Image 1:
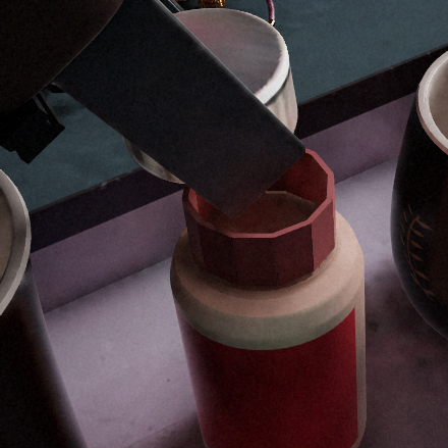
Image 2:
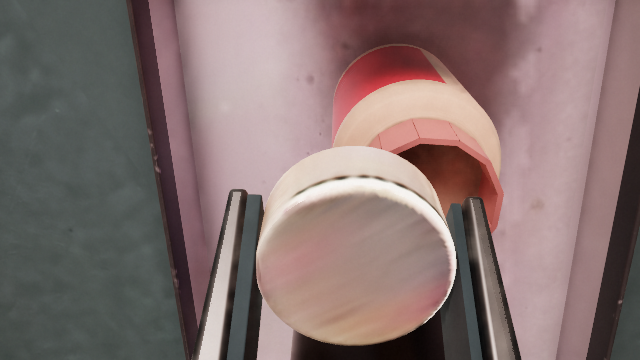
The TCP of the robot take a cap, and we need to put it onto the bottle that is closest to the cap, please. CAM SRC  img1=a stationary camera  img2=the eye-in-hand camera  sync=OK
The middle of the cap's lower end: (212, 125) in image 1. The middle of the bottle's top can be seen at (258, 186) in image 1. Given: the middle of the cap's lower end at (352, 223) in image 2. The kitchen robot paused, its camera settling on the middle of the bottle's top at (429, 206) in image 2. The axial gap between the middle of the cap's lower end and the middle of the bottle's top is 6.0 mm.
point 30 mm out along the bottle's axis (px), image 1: (246, 77)
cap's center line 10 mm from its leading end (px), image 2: (353, 248)
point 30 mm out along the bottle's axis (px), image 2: (453, 276)
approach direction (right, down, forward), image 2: [0.03, -0.40, 0.92]
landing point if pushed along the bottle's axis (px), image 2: (351, 211)
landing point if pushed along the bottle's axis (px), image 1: (214, 146)

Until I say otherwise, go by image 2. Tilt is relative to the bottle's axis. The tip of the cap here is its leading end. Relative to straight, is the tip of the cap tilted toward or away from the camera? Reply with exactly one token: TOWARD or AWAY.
TOWARD

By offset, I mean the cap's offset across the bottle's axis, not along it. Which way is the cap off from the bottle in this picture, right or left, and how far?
Left, 18.6 mm

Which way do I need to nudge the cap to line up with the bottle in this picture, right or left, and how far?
Right, 18.6 mm

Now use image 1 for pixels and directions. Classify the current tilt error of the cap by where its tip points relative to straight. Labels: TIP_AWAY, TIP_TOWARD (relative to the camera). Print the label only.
TIP_AWAY

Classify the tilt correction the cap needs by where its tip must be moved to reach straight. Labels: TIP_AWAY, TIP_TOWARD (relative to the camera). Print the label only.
TIP_TOWARD

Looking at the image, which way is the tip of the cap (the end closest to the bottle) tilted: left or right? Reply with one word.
right

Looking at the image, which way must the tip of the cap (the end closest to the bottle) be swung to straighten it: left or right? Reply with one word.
left
